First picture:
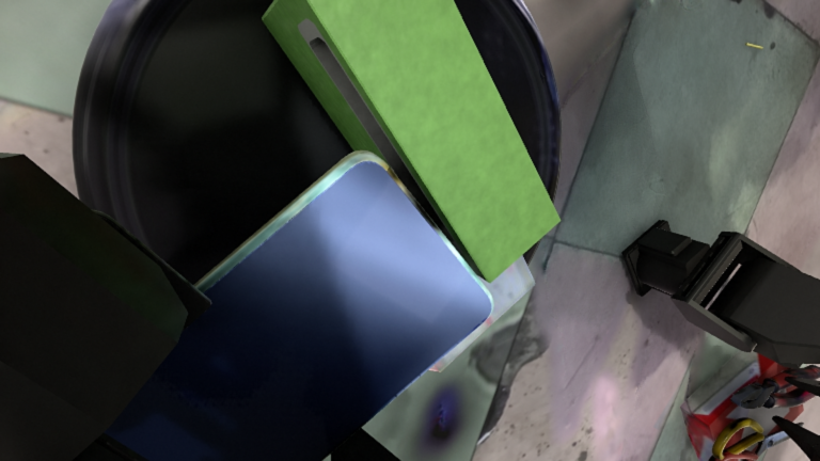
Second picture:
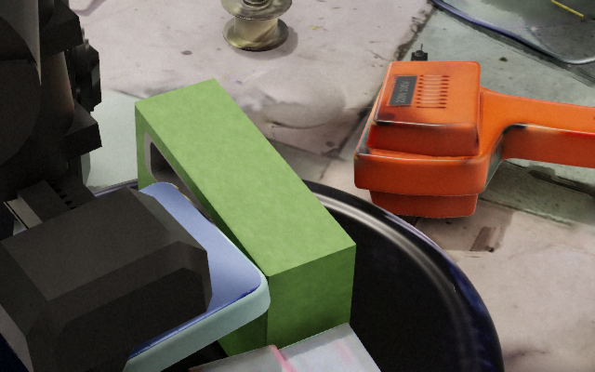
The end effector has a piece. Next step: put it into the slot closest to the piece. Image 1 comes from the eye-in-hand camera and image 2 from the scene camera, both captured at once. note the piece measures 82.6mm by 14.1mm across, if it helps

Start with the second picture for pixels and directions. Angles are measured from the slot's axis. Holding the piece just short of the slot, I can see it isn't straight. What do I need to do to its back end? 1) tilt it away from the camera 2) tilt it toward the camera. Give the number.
2
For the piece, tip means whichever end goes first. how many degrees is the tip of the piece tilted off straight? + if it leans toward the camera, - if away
+2°
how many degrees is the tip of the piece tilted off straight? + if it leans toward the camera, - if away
+2°
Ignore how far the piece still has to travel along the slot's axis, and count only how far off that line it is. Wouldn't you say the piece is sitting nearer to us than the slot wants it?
Yes
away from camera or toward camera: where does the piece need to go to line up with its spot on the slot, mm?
away from camera, 32 mm
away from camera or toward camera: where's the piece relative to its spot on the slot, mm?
toward camera, 32 mm
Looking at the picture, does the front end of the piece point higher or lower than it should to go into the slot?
higher
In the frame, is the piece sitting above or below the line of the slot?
Below
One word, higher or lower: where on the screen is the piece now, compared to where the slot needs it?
lower
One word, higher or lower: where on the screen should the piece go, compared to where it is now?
higher
